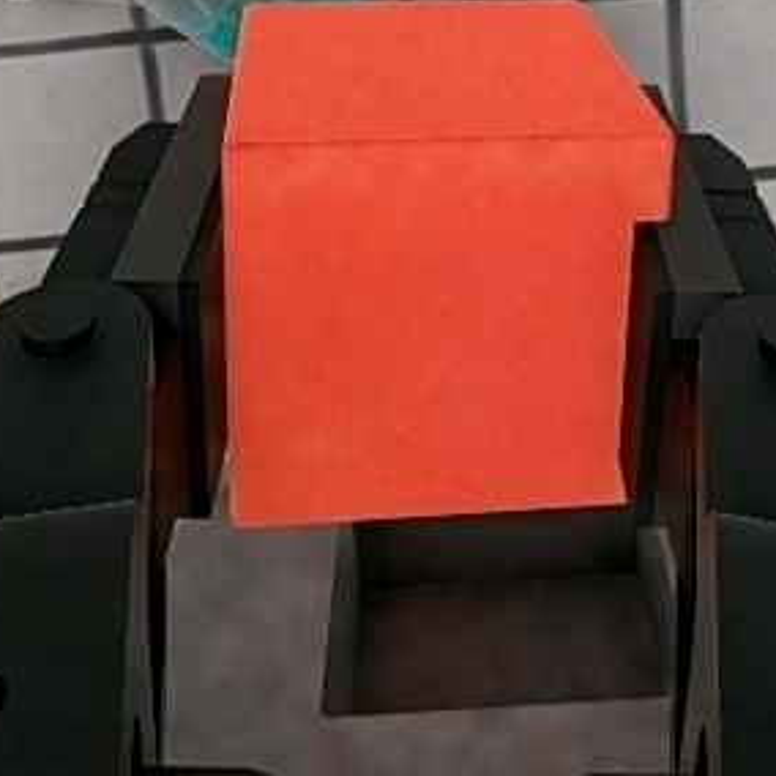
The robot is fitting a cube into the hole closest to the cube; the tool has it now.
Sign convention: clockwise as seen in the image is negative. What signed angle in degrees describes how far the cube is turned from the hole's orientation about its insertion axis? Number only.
6

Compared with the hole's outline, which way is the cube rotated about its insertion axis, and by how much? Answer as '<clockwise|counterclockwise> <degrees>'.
counterclockwise 6

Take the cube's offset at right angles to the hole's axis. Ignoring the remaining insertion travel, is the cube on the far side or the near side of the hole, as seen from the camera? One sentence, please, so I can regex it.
It is on the near side.

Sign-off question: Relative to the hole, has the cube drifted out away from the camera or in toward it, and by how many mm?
In toward the camera, 10.3 mm

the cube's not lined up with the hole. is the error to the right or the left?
to the left

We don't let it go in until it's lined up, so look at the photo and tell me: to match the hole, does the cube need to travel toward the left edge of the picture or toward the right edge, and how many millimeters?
Toward the right edge, 6.4 mm

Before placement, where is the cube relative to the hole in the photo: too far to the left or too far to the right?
It's too far to the left.

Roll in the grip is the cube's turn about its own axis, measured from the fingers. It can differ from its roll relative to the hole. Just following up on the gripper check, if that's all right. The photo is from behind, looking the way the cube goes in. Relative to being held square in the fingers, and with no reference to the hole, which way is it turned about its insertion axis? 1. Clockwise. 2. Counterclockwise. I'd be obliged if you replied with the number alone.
2

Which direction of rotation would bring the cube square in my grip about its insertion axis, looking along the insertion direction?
Clockwise

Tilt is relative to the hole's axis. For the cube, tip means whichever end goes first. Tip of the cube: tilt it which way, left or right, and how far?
5° to the right

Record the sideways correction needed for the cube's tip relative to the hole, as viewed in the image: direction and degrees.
Right, 5°

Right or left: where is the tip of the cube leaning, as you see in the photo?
left
